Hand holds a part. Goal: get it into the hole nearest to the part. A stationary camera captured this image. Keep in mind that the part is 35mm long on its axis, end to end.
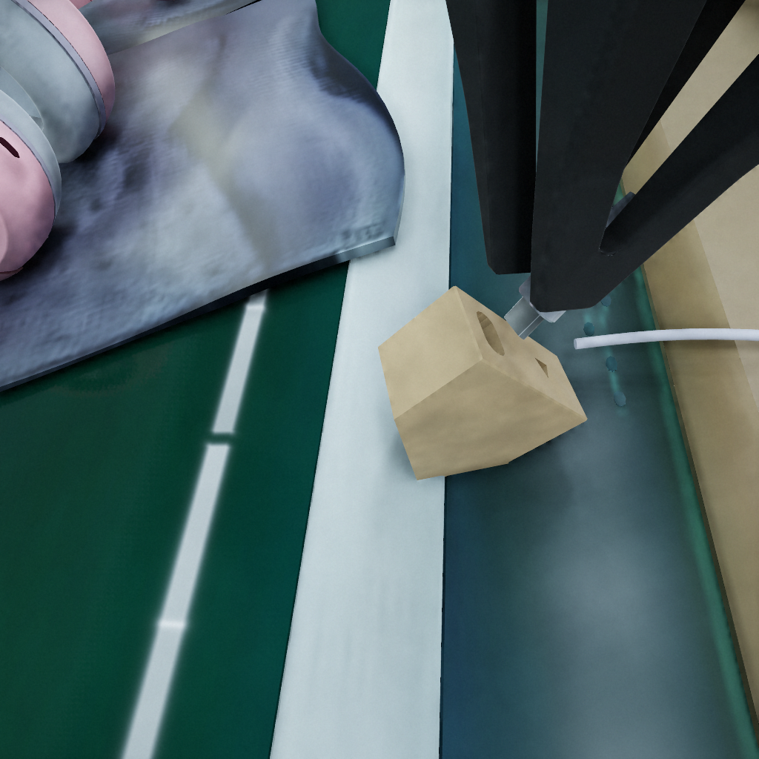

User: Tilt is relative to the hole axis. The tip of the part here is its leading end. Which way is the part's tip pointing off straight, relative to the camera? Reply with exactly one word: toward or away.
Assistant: toward
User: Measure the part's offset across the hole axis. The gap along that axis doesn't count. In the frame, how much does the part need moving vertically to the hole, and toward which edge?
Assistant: 2.1 mm, toward the top edge
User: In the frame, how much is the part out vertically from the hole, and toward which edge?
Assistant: 2.1 mm, toward the bottom edge
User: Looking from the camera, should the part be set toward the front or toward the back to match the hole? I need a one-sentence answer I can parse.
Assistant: It should be set toward the back.
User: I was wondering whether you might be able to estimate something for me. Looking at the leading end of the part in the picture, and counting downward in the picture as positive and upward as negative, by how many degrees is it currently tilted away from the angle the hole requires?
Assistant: +12°
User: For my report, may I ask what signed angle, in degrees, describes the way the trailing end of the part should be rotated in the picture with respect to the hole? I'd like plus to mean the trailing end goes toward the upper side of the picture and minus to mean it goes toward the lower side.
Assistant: -12°
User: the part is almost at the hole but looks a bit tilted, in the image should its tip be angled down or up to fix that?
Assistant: its tip should be angled up.
